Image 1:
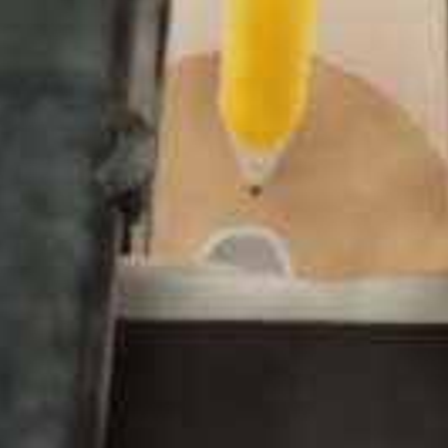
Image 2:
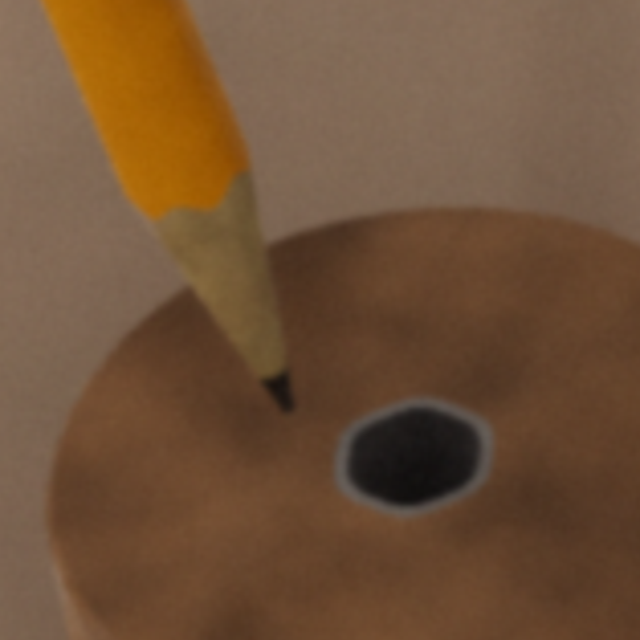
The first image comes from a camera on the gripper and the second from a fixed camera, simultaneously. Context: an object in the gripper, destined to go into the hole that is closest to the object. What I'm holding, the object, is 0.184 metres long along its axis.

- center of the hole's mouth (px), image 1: (241, 278)
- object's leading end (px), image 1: (254, 192)
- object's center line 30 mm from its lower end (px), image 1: (267, 42)
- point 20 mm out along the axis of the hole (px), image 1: (234, 231)
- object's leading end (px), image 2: (289, 410)
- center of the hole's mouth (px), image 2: (413, 456)
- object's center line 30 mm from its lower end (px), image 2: (120, 14)
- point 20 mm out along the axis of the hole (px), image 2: (370, 203)
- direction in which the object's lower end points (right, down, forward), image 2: [0.29, 0.77, 0.57]
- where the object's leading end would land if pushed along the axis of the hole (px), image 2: (296, 448)
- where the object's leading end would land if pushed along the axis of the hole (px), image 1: (255, 200)

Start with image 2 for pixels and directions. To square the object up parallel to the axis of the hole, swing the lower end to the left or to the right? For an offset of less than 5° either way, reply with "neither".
left

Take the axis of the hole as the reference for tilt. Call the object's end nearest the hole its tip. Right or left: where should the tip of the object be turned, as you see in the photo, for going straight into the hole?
left

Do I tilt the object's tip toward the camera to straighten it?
No.

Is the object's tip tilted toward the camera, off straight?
Yes.

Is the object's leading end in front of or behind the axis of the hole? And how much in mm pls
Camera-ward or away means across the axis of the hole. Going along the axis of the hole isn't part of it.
behind, 2.4 mm

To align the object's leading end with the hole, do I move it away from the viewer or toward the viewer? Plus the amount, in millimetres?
toward, 2.4 mm

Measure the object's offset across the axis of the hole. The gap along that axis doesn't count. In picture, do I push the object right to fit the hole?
Yes

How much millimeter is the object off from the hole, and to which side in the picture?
6.6 mm to the left
